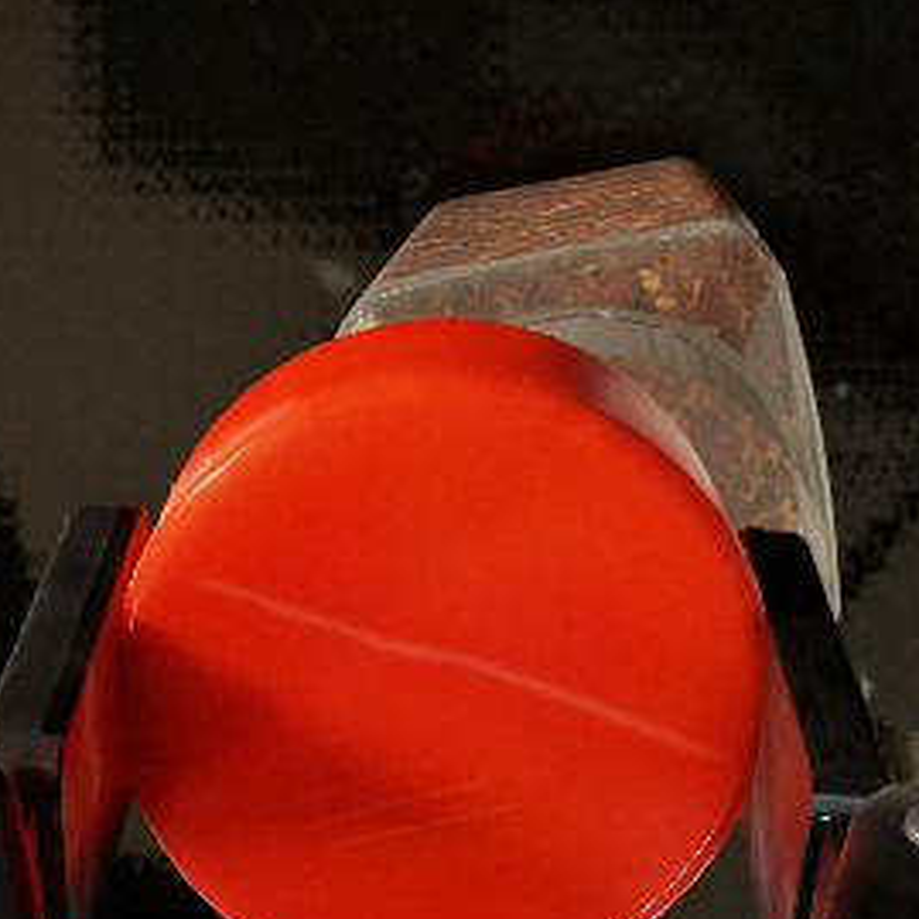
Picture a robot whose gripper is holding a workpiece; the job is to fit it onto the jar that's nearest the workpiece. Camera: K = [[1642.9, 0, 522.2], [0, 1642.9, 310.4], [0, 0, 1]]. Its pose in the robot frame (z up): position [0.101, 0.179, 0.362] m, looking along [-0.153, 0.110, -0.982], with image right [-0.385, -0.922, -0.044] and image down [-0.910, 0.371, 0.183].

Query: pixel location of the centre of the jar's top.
(585, 588)

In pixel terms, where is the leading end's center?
(444, 599)

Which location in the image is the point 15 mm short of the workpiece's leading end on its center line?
(442, 664)

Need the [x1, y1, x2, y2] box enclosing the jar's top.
[346, 353, 827, 812]

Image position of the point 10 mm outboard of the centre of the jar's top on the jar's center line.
(585, 624)

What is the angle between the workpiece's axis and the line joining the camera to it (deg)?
22

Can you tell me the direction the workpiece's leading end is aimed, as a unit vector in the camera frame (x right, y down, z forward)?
[-0.03, -0.20, 0.98]

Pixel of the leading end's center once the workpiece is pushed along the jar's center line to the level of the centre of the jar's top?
(457, 550)

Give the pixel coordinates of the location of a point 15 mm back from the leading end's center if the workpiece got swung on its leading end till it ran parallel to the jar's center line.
(429, 661)

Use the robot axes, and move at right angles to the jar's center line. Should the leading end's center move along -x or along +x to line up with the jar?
-x

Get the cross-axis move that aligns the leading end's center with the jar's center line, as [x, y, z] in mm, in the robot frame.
[-8.9, -10.8, 0.0]

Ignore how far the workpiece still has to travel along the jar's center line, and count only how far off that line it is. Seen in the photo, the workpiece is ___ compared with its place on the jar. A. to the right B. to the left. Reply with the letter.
B

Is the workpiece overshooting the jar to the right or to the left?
left

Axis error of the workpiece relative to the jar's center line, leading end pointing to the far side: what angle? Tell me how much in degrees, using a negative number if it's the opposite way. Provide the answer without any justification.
-1

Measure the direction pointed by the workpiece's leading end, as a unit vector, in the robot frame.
[0.05, 0.06, -1.00]

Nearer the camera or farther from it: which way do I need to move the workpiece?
Farther from it.

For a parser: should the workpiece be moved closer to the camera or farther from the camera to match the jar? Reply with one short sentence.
It should be moved farther from the camera.

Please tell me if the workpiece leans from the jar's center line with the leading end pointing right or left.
Left

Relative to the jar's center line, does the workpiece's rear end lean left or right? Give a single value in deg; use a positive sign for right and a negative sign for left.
+5
